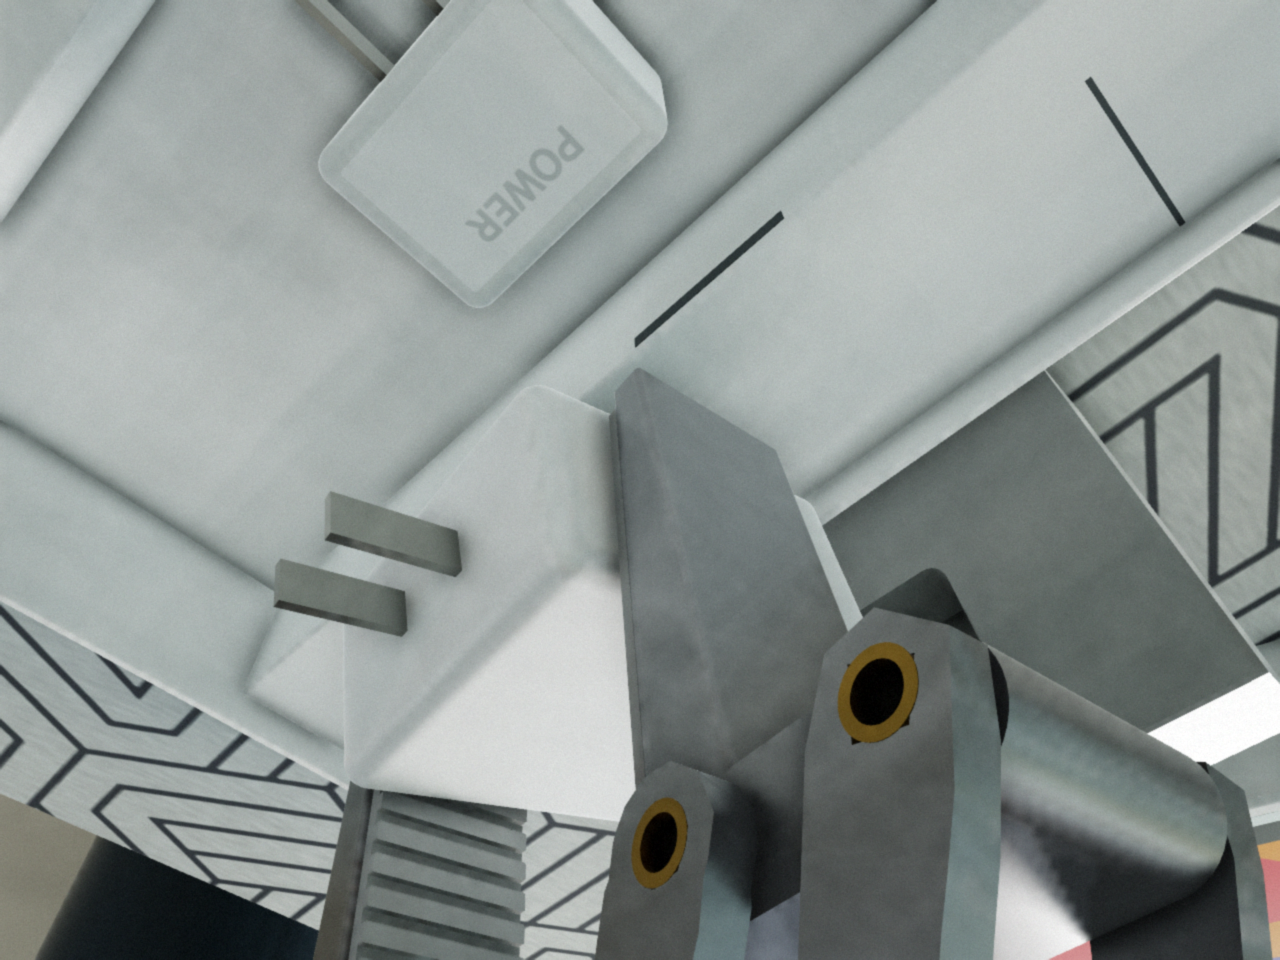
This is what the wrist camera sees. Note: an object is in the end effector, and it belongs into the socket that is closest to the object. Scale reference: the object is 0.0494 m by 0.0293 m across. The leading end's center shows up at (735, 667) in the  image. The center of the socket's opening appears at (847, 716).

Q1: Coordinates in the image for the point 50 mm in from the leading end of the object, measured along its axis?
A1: (444, 588)
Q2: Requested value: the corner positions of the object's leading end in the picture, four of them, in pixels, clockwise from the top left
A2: (620, 672), (816, 501), (888, 661), (656, 829)
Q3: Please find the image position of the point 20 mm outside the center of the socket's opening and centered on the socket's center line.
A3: (782, 683)
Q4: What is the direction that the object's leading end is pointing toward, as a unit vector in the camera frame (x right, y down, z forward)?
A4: [0.76, 0.30, 0.57]
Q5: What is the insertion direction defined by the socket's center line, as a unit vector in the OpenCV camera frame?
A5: [0.66, 0.42, 0.62]
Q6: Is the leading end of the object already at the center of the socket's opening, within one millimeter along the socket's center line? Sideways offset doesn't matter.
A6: no
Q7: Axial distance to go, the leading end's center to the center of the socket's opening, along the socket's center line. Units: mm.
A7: 37.0 mm
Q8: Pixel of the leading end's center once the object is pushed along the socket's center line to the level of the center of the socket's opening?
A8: (863, 732)
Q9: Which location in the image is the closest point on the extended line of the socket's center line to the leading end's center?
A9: (719, 651)
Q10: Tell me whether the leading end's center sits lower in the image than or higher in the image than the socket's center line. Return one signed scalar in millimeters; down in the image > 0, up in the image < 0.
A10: 1.2
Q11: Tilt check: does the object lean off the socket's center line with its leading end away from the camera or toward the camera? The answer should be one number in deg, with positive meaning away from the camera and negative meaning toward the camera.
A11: -4
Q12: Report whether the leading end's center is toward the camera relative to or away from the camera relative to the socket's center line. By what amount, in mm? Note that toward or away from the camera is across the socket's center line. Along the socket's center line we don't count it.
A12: toward, 4.3 mm
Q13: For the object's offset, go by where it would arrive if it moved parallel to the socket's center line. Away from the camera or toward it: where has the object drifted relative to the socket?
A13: Toward it
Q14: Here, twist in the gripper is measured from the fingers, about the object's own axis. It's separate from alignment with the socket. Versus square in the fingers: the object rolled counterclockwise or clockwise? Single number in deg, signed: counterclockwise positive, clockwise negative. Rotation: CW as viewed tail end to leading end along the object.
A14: 1
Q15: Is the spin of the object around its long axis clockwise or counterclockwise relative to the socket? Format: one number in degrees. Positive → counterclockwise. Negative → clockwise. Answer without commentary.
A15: 0
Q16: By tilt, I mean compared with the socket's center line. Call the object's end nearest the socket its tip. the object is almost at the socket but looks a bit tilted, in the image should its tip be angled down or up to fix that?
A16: its tip should be angled down.
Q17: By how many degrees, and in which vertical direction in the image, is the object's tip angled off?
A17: 8° up
